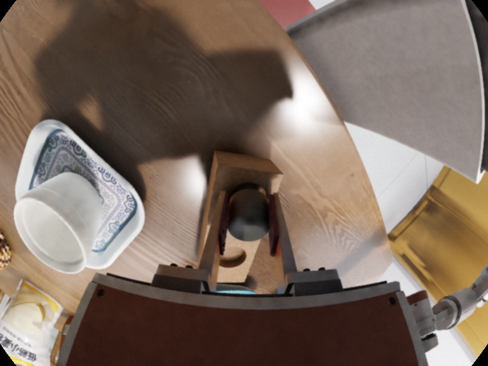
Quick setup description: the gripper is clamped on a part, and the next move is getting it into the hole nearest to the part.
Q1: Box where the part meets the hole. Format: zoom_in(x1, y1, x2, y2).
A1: zoom_in(180, 150, 280, 250)
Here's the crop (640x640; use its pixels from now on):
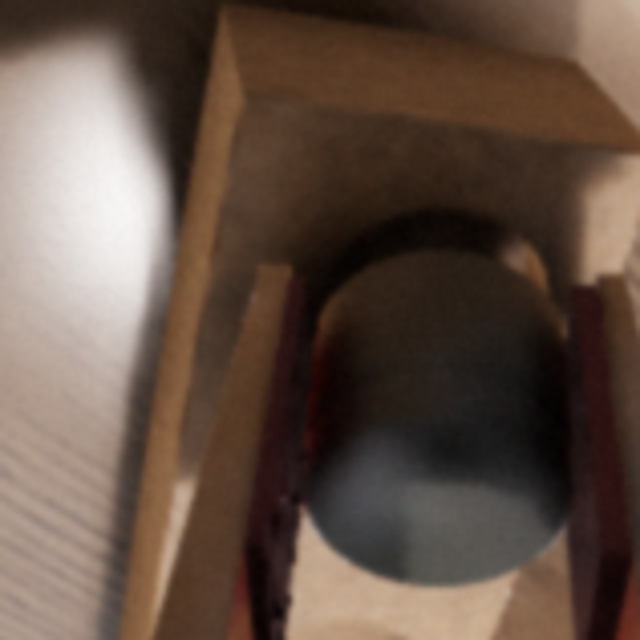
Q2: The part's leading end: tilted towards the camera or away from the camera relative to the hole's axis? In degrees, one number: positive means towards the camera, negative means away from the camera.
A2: 5
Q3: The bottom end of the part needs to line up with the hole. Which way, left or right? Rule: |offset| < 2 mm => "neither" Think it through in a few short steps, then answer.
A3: Leading end at (440, 347), hole at (429, 319)
Gap along the axis ≈ 7.2 mm
Pushed straight in, it lands at (428, 318)
Its miss has a component of 0.6 px left
Scale that way ≈ 7.68 px/mm
Offset = 0.6 / 7.68 = 0.1 mm
Answer: neither
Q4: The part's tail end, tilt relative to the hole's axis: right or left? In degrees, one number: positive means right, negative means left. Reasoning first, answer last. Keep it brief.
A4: Leading end at (440, 347)
20 mm back along its center line: (438, 467)
If it were straight, that would be at (479, 442)
The difference has a component of 47.8 px left
At about 8.83 px/mm, that's 47.8 / 8.83 = 5.4 mm
Its tail end leans asin(5.4 / 20) = 16° that way, so its leading end points right
Answer: -16
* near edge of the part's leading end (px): (399, 254)
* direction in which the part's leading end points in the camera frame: [0.03, -0.60, 0.80]
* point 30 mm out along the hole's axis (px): (486, 458)
